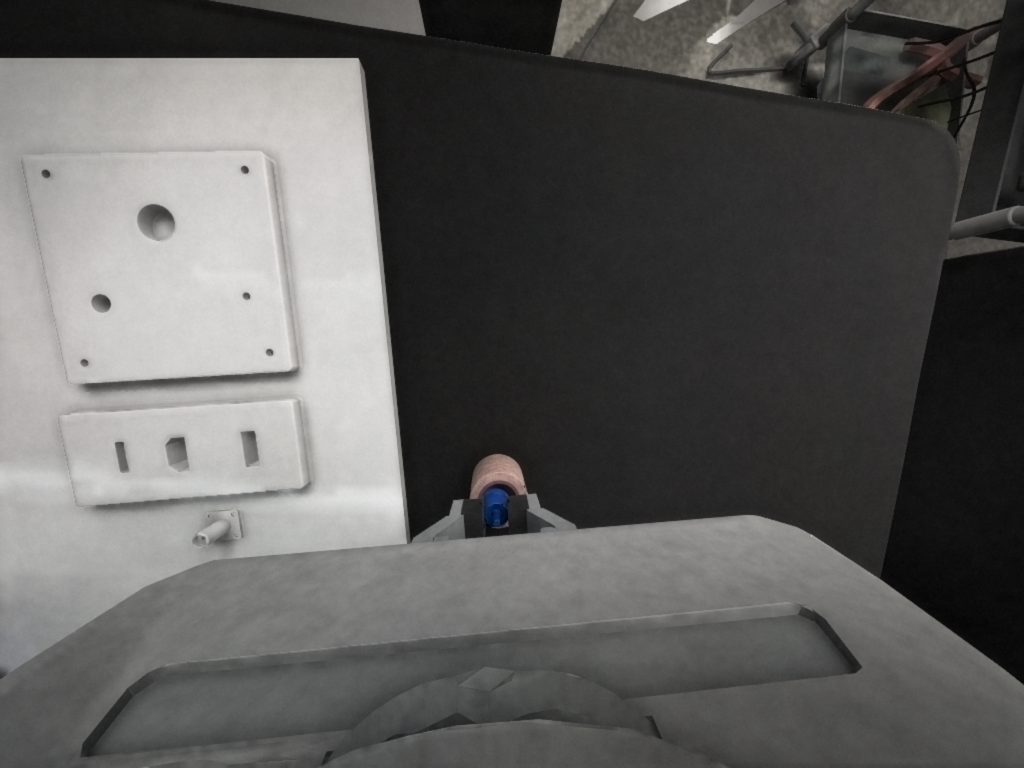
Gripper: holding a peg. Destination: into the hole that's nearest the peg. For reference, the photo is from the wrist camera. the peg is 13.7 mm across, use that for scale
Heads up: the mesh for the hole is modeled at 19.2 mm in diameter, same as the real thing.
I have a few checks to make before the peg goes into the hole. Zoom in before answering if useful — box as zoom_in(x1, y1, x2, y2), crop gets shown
zoom_in(430, 440, 530, 540)
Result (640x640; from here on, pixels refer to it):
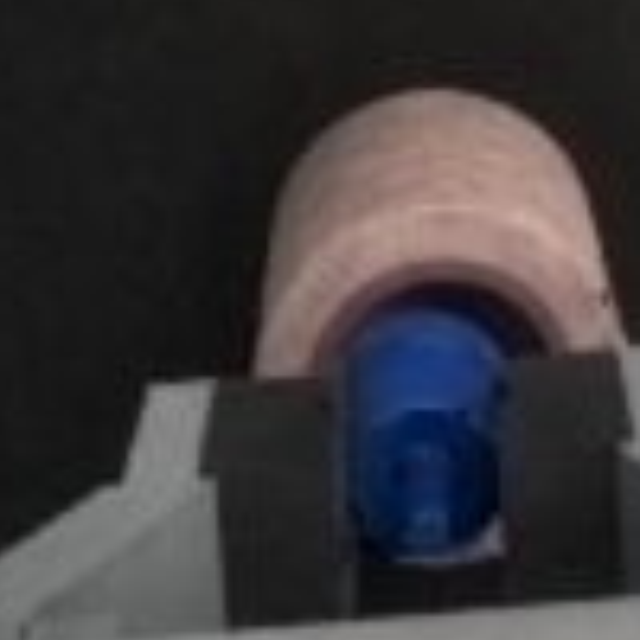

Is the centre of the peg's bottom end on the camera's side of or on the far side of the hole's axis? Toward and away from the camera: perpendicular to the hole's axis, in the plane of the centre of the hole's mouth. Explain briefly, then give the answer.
Leading end at [422, 387], hole at [441, 389]
Gap along the axis ≈ 3.6 mm
Pushed straight in, it lands at [421, 366]
Its miss has a component of 23.7 px towards the camera
Scale that way ≈ 11.45 px/mm
Offset = 23.7 / 11.45 = 2.1 mm
=> camera's side
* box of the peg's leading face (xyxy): [338, 307, 505, 465]
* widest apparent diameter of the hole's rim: 231 px
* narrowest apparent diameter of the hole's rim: 217 px
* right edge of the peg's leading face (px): [505, 381]
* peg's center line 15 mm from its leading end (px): [423, 485]
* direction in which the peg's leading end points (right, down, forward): [-0.06, -0.13, 0.99]
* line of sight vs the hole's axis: 26°
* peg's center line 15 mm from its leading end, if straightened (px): [426, 480]
